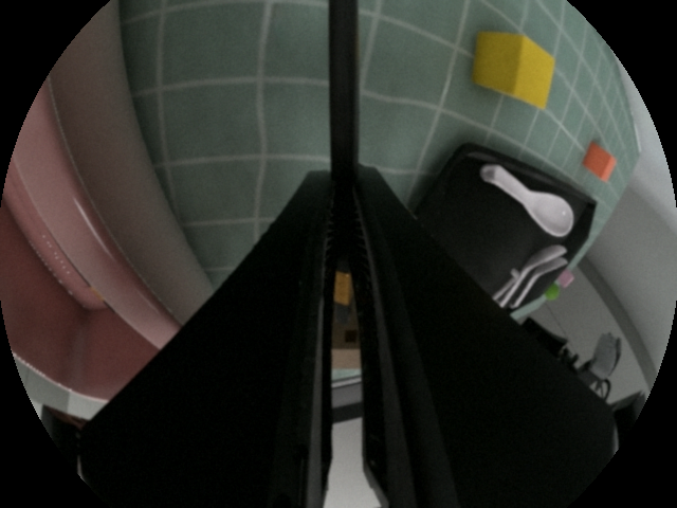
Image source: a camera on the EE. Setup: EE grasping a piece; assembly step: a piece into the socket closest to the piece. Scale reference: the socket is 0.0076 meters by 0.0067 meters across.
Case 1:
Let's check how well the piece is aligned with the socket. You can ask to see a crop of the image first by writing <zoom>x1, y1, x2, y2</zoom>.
<zoom>290, 250, 400, 360</zoom>
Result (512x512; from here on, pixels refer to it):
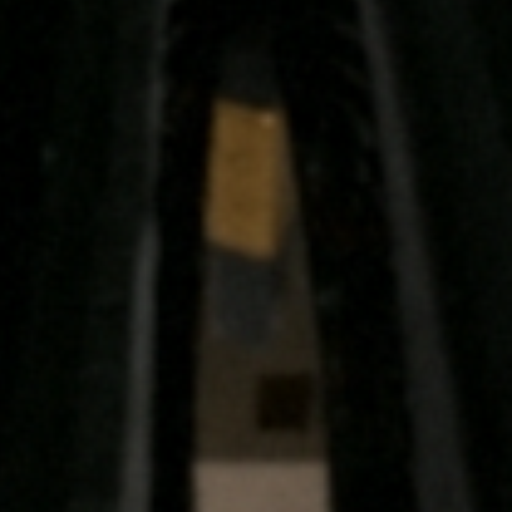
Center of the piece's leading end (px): (252, 320)
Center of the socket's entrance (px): (285, 403)
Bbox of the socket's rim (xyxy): [254, 372, 317, 435]
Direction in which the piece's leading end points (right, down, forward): [0.01, 0.69, 0.73]
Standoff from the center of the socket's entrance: 1.85 cm
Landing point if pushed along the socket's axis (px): (250, 401)
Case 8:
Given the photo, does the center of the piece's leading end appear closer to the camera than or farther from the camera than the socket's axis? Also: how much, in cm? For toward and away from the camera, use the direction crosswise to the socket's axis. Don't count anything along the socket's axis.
0.00 cm
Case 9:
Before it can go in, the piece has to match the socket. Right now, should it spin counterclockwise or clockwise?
counterclockwise
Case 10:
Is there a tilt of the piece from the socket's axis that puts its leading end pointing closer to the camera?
No
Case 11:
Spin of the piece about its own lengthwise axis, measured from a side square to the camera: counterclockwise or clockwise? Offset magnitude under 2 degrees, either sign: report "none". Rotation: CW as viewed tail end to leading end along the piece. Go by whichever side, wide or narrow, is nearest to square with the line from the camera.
Clockwise
